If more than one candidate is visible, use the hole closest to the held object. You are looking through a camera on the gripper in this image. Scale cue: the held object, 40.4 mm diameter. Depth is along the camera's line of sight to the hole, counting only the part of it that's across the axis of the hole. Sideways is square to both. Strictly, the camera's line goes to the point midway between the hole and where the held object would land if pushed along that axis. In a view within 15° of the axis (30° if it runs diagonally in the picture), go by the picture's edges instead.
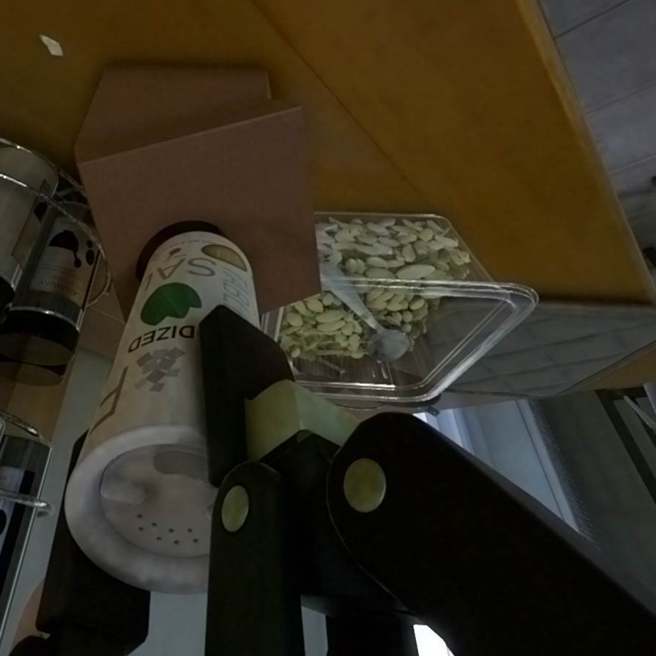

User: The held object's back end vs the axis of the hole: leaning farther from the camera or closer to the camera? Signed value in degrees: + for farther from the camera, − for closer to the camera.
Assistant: -10
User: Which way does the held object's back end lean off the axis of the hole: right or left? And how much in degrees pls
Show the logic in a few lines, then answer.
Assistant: Leading end at [199, 278]
50 mm back along its center line: [190, 366]
If it were straight, that would be at [251, 364]
The difference has a component of 53.0 px left
At about 3.7 px/mm, that's 53.0 / 3.7 = 14.3 mm
Its back end leans asin(14.3 / 50) = 17° that way, so its leading end points right
Answer: 17° left
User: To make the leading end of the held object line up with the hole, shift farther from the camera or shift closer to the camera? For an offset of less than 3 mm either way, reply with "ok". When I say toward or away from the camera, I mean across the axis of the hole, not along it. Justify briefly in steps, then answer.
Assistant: Leading end at [199, 278], hole at [187, 268]
Gap along the axis ≈ 8.4 mm
Pushed straight in, it lands at [193, 268]
Its miss has a component of 2.8 px farther from the camera
Scale that way ≈ 2.16 px/mm
Offset = 2.8 / 2.16 = 1.3 mm
Answer: ok
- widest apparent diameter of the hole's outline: 105 px
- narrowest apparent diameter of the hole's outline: 89 px
